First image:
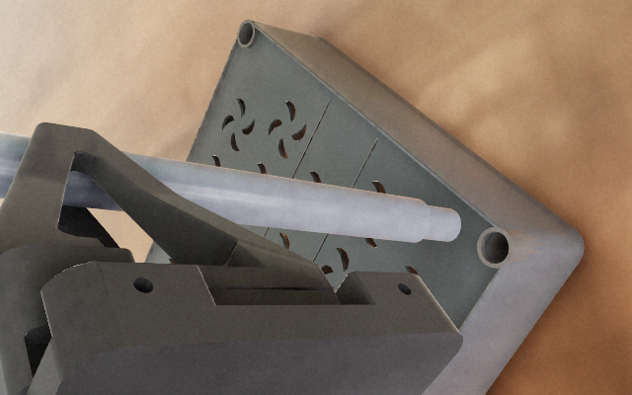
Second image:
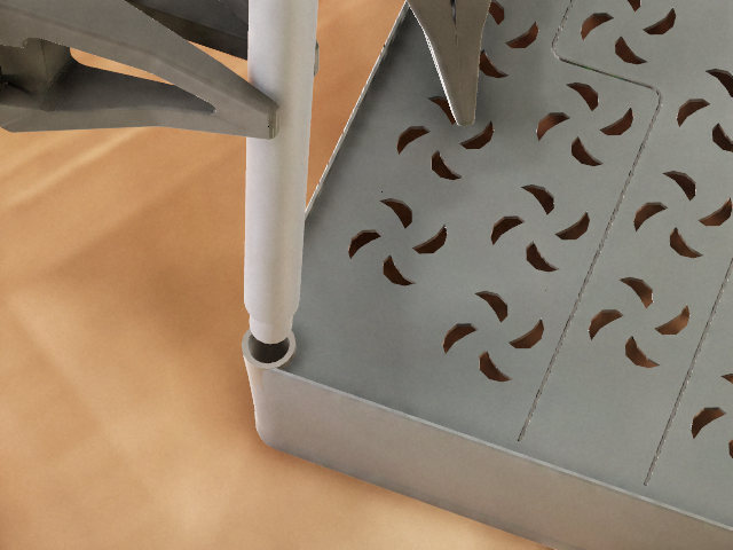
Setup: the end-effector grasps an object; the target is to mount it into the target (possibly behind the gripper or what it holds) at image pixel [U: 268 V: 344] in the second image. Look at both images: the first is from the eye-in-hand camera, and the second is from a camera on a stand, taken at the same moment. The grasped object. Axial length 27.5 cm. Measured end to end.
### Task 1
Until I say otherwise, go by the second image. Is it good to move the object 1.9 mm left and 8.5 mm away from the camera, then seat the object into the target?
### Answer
Not yet. Swing the object's rear end 6° left and 4° away from the camera, pivoting on its leading end. Then make that move, and guide it straight in.
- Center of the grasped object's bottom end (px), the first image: [448, 225]
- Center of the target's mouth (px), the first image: [494, 247]
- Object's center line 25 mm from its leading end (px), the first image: [401, 218]
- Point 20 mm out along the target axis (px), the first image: [466, 247]
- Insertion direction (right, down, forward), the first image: [0.72, 0.04, 0.69]
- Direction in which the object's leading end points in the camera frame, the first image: [0.79, 0.11, 0.61]
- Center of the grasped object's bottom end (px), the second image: [270, 324]
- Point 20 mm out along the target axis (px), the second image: [261, 314]
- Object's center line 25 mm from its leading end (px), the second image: [272, 289]
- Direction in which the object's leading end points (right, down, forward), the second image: [-0.05, 0.42, 0.91]
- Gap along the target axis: 29.3 mm
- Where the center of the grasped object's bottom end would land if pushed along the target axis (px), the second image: [280, 367]
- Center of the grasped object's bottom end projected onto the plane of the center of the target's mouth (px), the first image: [490, 226]

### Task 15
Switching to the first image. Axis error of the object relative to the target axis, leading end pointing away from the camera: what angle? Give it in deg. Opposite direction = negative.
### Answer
-6

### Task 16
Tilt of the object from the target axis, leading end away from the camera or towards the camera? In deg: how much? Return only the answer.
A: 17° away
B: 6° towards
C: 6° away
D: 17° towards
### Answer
B

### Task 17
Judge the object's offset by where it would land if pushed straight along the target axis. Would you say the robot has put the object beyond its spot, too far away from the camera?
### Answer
Yes
